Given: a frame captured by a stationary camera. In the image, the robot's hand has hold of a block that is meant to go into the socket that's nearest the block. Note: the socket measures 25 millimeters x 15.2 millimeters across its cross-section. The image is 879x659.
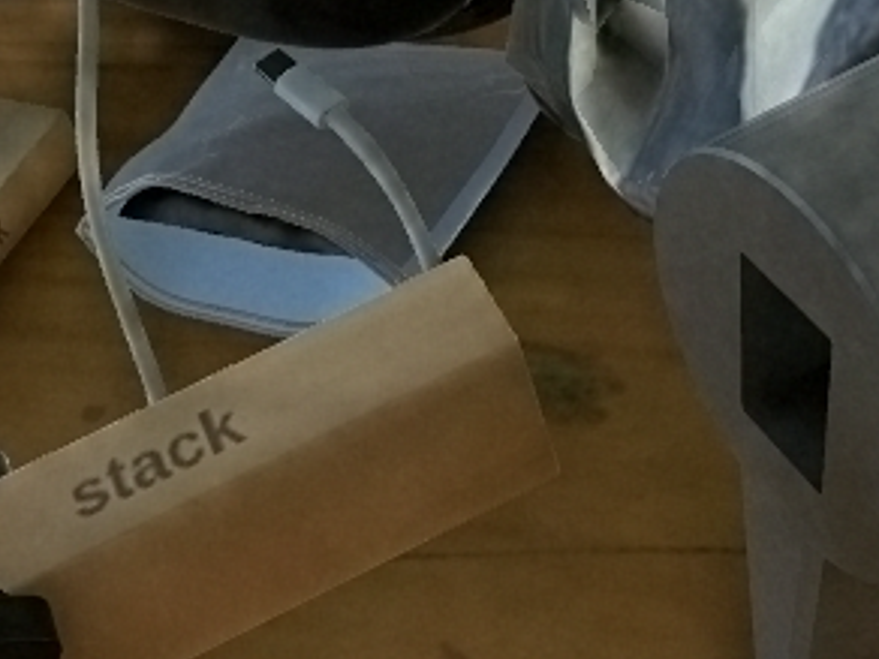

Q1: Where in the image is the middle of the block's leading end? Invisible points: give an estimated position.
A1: (515, 367)
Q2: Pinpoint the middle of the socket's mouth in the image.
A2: (782, 378)
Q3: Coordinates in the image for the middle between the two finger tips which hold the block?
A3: (10, 608)
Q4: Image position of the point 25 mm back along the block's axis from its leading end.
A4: (304, 471)
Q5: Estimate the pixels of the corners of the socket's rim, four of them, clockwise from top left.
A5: (740, 249), (832, 341), (821, 496), (741, 408)
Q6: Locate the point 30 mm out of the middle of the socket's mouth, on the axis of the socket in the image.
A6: (535, 513)
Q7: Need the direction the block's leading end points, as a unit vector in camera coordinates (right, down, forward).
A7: [0.89, -0.45, 0.08]
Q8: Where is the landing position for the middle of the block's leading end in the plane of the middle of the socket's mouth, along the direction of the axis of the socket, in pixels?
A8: (691, 275)
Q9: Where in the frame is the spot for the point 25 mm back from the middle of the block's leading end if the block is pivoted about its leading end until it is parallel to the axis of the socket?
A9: (307, 476)
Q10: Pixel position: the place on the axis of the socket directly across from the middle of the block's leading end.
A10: (599, 478)
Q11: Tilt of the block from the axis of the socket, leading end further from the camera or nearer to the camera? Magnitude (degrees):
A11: 7 degrees nearer
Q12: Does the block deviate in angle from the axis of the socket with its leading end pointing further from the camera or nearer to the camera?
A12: Nearer
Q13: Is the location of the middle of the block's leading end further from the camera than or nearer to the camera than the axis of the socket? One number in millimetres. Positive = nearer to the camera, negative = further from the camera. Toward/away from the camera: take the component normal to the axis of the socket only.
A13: -9
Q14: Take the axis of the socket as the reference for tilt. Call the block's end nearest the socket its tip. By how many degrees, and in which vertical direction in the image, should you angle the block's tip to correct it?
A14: 2° up
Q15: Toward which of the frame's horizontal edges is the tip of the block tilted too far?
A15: Toward the bottom edge
